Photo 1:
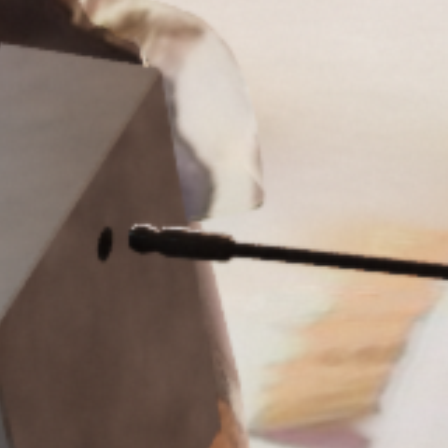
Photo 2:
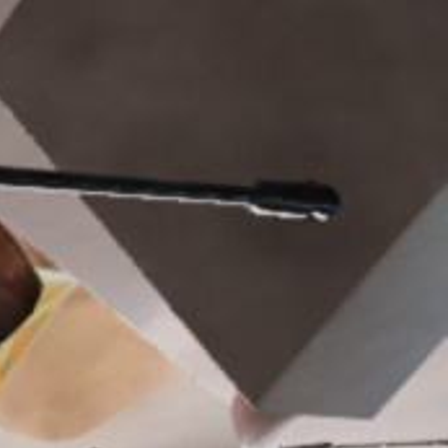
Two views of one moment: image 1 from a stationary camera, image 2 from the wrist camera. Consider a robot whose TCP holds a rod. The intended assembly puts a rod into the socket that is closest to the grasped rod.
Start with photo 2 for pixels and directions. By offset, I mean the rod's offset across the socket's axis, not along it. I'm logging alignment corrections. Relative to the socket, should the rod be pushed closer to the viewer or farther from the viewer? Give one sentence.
It should be pushed farther from the viewer.

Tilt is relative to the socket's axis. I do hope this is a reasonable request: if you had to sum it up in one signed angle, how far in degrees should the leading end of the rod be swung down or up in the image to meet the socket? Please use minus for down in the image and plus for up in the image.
-3°

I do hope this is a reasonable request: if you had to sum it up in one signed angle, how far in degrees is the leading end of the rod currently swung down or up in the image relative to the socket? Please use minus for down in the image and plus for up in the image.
+3°
